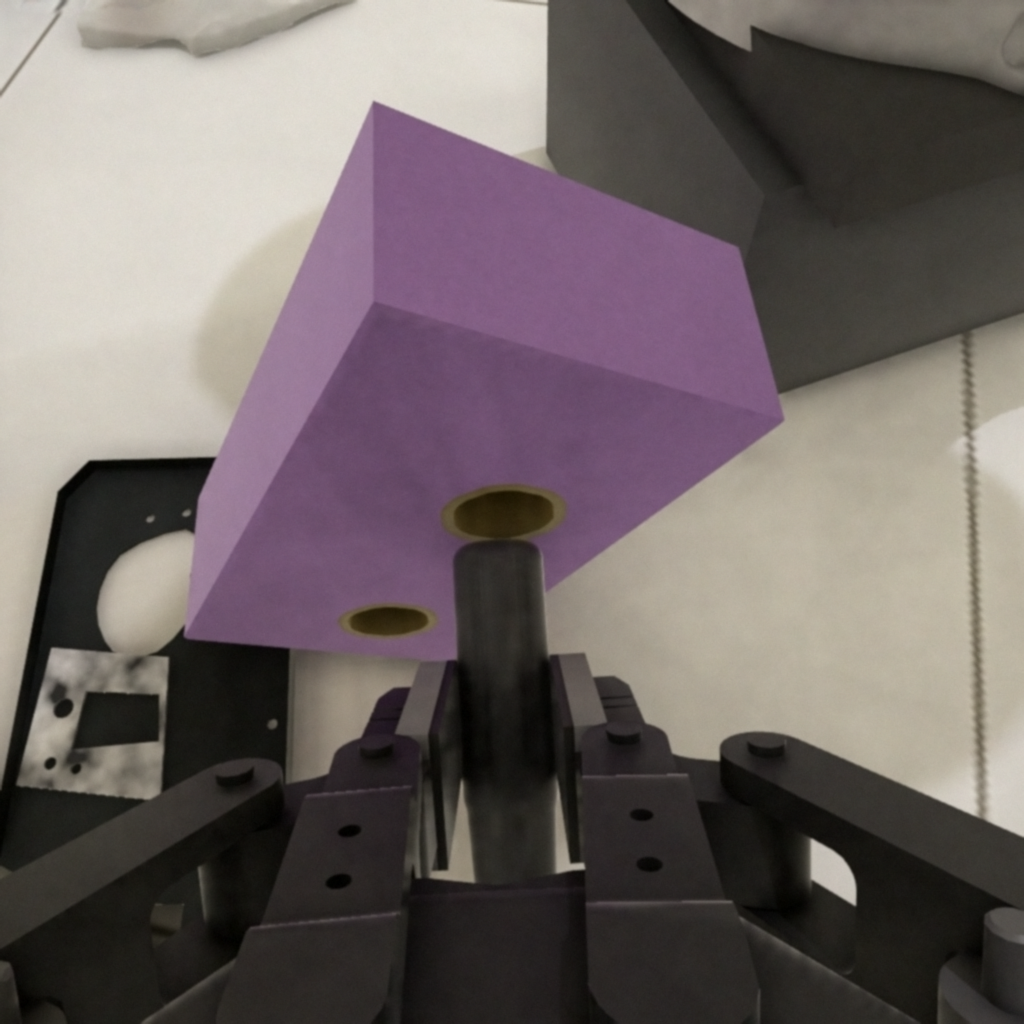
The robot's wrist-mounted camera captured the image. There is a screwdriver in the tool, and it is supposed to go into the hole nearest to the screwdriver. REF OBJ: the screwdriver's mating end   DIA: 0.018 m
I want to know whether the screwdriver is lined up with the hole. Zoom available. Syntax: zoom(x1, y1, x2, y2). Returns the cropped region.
zoom(250, 400, 750, 900)
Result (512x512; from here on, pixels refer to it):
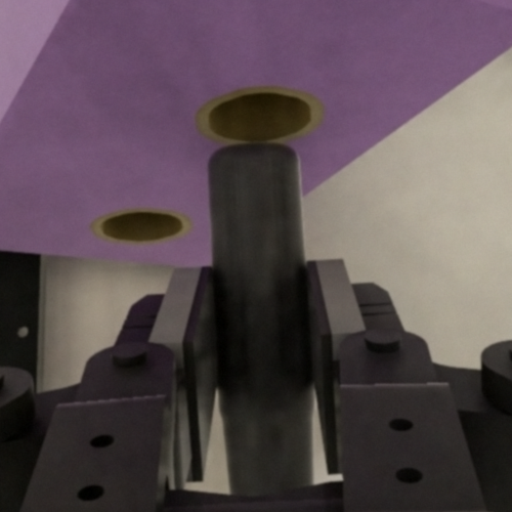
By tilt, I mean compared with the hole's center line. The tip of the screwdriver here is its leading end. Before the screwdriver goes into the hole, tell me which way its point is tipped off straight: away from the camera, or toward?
Toward
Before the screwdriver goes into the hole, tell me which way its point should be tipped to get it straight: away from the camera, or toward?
Away
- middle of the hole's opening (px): [259, 118]
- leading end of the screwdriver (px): [252, 145]
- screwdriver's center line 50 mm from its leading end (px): [267, 415]
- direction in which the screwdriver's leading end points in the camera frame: [-0.06, -0.99, 0.15]
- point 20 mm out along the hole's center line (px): [267, 214]
